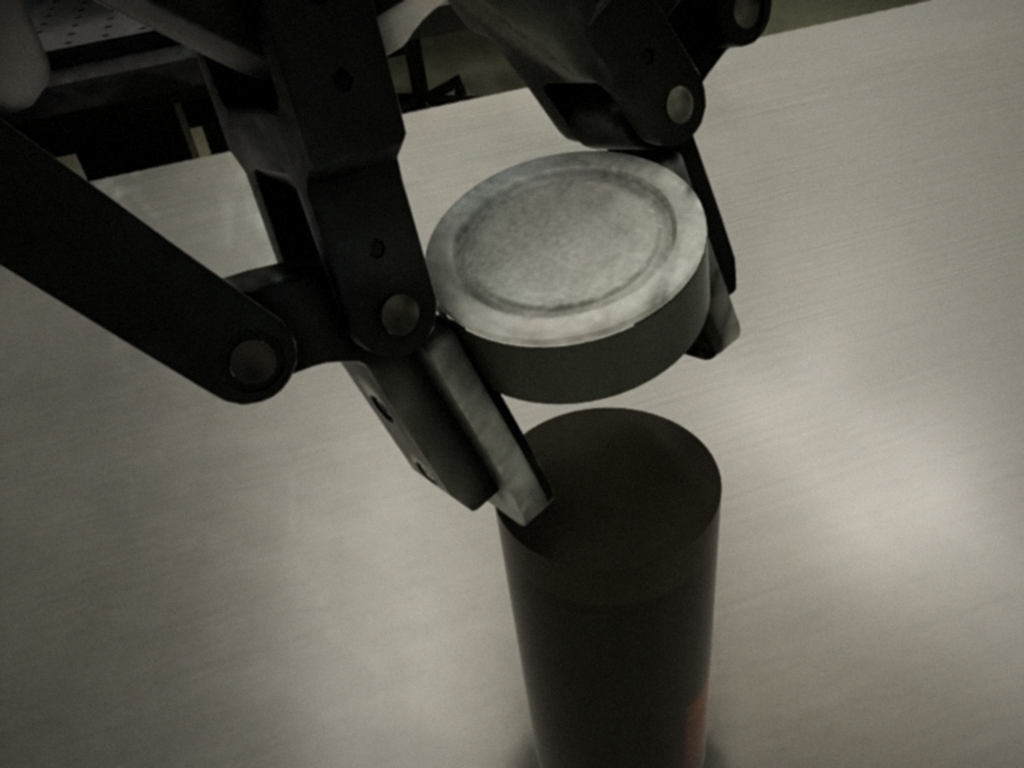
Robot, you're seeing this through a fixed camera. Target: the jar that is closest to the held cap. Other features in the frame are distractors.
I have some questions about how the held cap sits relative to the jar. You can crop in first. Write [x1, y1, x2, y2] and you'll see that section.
[350, 210, 880, 740]
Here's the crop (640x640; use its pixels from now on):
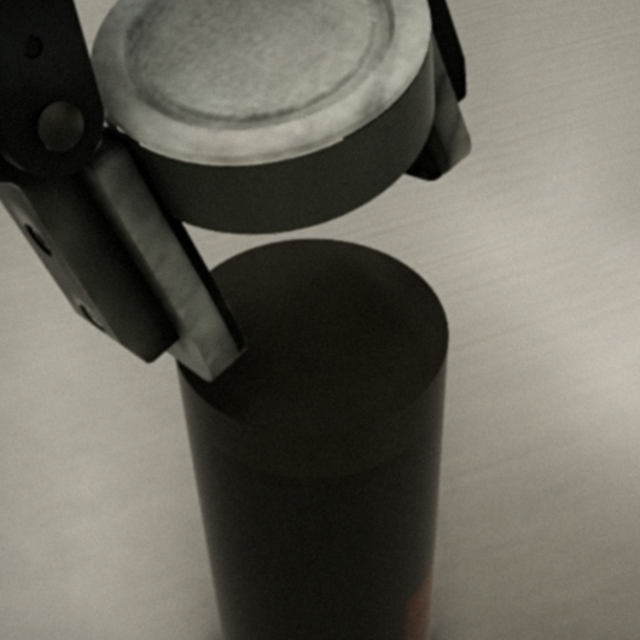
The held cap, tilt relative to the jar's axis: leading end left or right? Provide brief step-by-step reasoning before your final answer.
Leading end at (270,109)
10 mm back along its center line: (258,50)
If it were straight, that would be at (265,40)
The difference has a component of 7.5 px left
At about 8.33 px/mm, that's 7.5 / 8.33 = 0.9 mm
Its top leans asin(0.9 / 10) = 5° that way, so its leading end points right
=> right
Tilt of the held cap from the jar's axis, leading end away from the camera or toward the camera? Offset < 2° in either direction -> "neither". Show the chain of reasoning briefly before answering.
Leading end at (270,109)
10 mm back along its center line: (258,50)
If it were straight, that would be at (265,40)
The difference has a component of 7.9 px toward the camera
At about 4.12 px/mm, that's 7.9 / 4.12 = 1.9 mm
Its top leans asin(1.9 / 10) = 11° that way, so its leading end points away from the camera
=> away
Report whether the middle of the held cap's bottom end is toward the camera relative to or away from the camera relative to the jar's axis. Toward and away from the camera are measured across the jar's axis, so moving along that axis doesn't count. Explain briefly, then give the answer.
Leading end at (270,109), jar at (307,326)
Gap along the axis ≈ 37.0 mm
Pushed straight on, it lands at (286,318)
Its miss has a component of 8.8 px away from the camera
Scale that way ≈ 4.78 px/mm
Offset = 8.8 / 4.78 = 1.8 mm
=> away
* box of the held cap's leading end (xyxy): [116, 6, 433, 233]
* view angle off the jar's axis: 45°
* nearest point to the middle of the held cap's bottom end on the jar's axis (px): (296,116)
